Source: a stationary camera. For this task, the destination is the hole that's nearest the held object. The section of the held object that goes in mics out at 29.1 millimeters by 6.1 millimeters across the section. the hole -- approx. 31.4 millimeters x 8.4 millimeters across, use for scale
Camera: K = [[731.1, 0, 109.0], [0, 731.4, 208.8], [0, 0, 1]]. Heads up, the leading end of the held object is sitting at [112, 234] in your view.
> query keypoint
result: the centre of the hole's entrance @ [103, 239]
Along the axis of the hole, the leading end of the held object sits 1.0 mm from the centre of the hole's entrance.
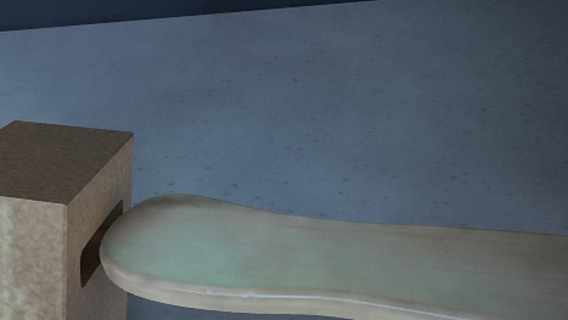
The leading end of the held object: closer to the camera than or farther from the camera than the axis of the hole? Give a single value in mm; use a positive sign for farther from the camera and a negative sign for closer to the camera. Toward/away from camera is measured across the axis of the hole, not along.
2.6
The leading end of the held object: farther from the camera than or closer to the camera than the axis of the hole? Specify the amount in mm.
Farther, 2.6 mm
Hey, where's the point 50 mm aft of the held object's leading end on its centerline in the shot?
[371, 260]
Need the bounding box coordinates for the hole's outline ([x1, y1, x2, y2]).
[80, 200, 123, 287]
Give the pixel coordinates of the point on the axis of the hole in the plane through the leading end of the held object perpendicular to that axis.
[108, 240]
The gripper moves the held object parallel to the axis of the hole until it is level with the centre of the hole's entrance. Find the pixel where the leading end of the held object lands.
[107, 233]
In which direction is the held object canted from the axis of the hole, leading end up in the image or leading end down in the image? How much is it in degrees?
Down, 1.7 deg
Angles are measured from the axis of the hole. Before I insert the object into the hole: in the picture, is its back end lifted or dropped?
Lifted
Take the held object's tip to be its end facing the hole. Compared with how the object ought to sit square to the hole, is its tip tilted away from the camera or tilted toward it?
Away from the camera
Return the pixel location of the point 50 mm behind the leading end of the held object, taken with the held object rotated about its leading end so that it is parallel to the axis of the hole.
[372, 270]
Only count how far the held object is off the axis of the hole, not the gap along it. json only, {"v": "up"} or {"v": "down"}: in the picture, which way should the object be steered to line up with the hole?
{"v": "down"}
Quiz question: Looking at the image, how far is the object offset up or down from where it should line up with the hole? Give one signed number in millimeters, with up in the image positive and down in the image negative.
+1.2 mm
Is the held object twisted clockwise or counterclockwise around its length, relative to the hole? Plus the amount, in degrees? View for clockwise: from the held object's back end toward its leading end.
Counterclockwise, 14.5 deg
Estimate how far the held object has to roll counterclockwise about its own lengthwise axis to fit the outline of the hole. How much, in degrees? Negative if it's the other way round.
-14.5
